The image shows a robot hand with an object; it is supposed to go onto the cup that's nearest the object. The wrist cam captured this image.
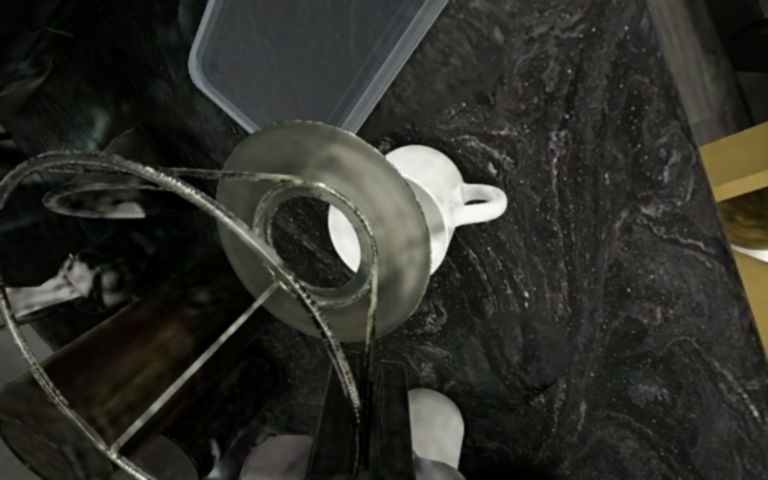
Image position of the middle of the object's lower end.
[315, 243]
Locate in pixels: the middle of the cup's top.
[384, 232]
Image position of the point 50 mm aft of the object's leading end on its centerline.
[236, 309]
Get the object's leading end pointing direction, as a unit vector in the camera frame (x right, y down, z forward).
[0.34, -0.40, 0.85]
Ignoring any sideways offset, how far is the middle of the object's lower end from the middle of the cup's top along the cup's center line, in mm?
77.7 mm
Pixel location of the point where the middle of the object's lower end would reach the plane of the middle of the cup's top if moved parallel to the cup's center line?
[377, 188]
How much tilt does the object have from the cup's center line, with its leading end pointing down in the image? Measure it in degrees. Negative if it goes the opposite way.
1
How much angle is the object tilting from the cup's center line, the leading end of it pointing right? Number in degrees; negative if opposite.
1
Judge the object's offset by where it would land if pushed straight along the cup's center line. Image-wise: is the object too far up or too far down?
Too far up
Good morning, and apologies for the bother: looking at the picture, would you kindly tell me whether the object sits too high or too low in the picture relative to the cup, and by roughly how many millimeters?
Too high, by 27.6 mm
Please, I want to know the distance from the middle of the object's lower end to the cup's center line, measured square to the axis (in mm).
28.0 mm
